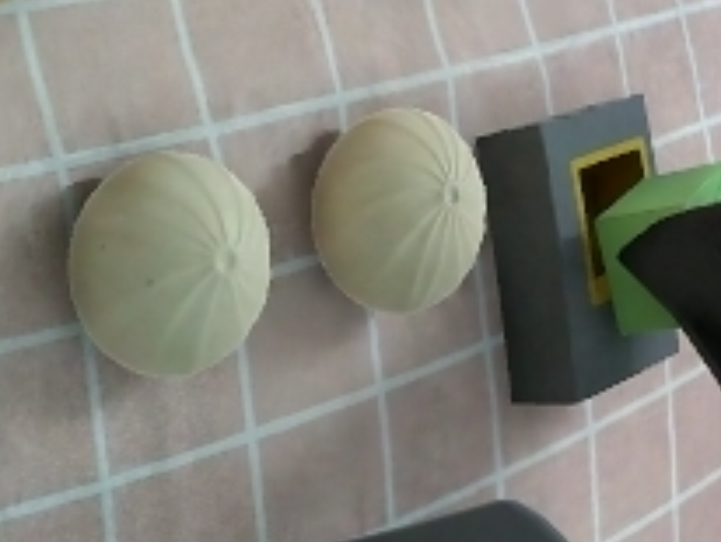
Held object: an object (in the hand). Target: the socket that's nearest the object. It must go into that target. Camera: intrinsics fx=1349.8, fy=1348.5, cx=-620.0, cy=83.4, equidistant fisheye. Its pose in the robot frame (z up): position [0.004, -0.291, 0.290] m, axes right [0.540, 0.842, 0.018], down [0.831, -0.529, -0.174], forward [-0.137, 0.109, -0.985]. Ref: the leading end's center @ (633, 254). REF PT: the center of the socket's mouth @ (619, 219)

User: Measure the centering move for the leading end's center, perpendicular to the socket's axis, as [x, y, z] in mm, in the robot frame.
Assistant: [-10.4, 3.1, 0.0]

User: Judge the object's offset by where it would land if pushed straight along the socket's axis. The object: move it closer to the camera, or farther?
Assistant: Closer

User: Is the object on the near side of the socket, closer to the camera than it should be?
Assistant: No

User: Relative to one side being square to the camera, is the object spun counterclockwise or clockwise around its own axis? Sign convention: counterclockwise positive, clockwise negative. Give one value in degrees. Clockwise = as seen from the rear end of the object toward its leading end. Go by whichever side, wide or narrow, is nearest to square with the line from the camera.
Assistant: +19

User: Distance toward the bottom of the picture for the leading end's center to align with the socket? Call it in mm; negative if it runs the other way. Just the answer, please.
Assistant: -10.5

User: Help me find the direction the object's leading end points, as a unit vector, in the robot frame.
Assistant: [-0.02, -0.05, -1.00]

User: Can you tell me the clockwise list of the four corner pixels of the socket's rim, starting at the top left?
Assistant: (577, 168), (640, 147), (657, 267), (595, 295)

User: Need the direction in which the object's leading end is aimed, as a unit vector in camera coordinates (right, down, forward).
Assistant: [-0.07, 0.18, 0.98]

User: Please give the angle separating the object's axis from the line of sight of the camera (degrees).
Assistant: 57°

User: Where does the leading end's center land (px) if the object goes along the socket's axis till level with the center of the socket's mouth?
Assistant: (627, 255)

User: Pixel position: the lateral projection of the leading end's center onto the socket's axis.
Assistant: (625, 218)
